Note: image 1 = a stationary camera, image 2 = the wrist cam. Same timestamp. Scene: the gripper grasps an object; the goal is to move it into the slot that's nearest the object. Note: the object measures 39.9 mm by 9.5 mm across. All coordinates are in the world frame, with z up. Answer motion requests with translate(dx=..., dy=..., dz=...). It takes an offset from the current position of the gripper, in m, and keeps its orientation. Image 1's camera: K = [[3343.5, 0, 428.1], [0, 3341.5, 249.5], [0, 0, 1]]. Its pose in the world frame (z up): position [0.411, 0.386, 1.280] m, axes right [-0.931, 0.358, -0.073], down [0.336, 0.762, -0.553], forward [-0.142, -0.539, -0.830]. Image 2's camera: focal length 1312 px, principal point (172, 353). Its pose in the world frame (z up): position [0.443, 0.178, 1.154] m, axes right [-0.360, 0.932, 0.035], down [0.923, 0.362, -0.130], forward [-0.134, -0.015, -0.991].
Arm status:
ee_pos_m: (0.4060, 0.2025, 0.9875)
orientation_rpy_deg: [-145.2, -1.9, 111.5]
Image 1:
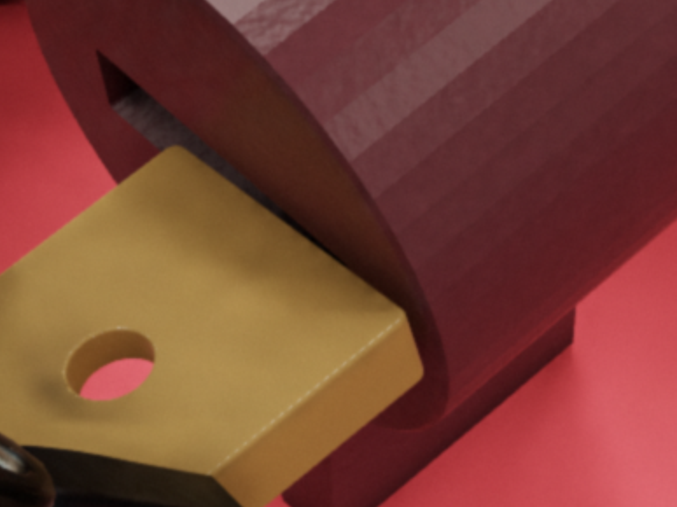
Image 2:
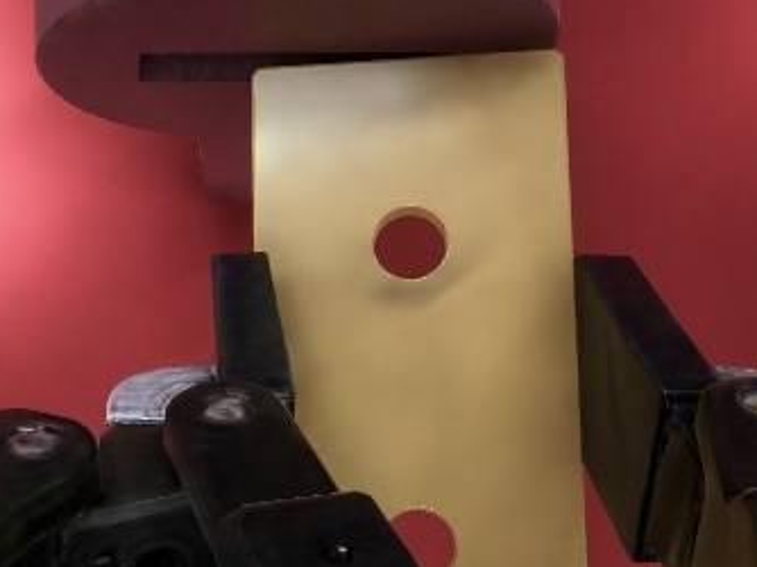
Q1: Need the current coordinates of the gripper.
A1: (0.4060, 0.2025, 0.9875)
